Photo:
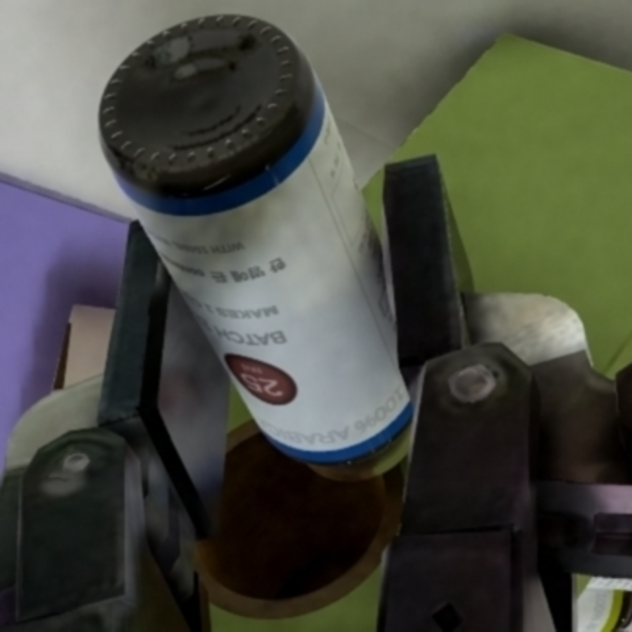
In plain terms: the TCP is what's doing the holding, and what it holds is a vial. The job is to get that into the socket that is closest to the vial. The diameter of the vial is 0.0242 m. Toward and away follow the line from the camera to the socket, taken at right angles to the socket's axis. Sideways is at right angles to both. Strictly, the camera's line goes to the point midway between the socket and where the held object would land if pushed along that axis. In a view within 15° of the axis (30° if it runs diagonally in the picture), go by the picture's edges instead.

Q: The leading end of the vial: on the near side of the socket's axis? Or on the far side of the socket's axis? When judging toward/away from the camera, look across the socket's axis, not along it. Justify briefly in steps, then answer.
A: Leading end at [356, 422], socket at [287, 507]
Gap along the axis ≈ 8.5 mm
Pushed straight in, it lands at [370, 455]
Its miss has a component of 10.5 px to the far side
Scale that way ≈ 5.79 px/mm
Offset = 10.5 / 5.79 = 1.8 mm
Final answer: far side
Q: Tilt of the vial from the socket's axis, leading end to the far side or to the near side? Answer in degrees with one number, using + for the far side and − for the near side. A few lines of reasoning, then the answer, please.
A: If it were straight, the vial would be seen about 37° from end-on
It's seen about 33° from end-on
Its back end leans 37 - 33 = 4° to the near side, so its leading end points to the far side
Final answer: 4
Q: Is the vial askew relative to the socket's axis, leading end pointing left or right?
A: right
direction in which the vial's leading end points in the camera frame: [0.25, 0.63, 0.74]
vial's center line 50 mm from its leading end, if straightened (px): [258, 180]
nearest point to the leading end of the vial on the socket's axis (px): [271, 474]
